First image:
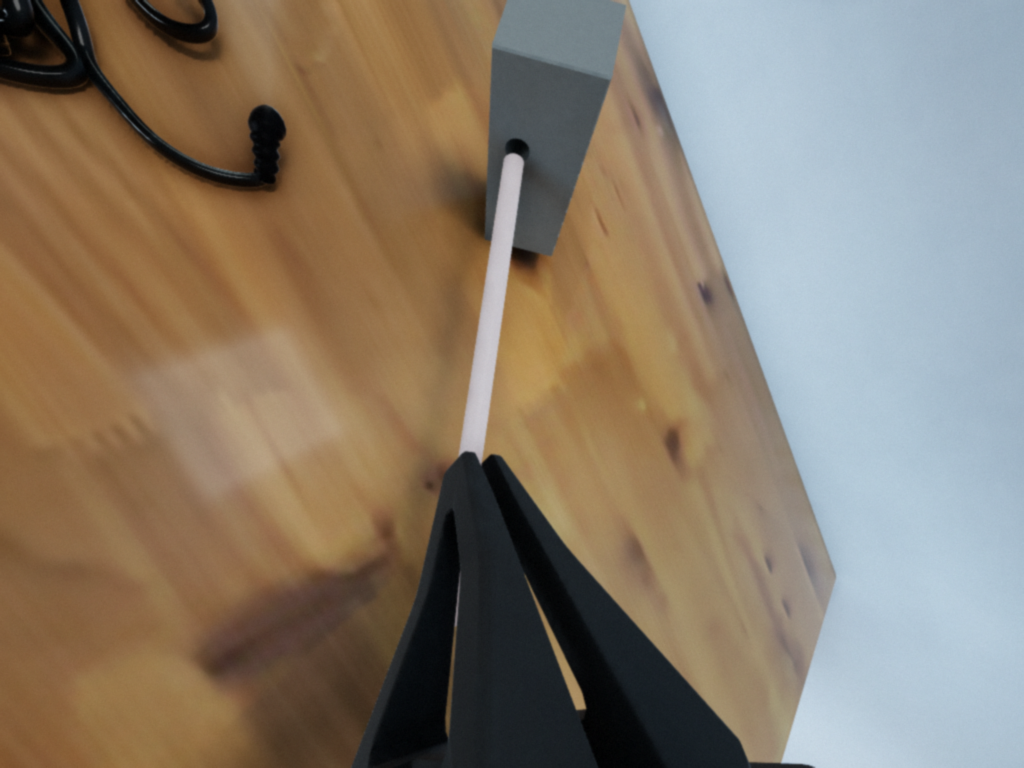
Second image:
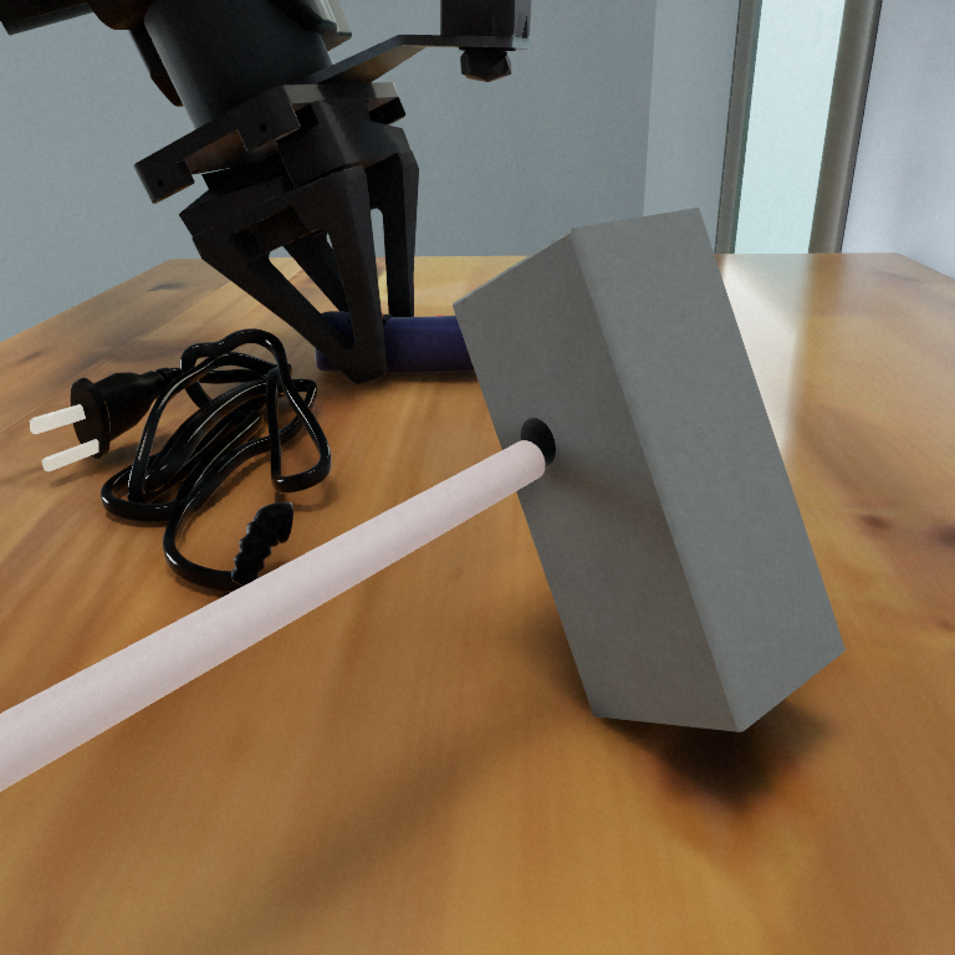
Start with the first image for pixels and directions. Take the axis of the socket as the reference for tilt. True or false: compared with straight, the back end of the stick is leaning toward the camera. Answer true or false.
false

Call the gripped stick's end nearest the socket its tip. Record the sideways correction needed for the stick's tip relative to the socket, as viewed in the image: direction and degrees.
Right, 6°

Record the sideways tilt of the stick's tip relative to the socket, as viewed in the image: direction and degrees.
Left, 6°

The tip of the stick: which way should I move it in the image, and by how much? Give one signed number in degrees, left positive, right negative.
-6°

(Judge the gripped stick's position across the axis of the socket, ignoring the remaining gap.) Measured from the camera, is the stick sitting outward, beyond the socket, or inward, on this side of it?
Outward

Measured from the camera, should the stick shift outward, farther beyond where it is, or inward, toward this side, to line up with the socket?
Inward
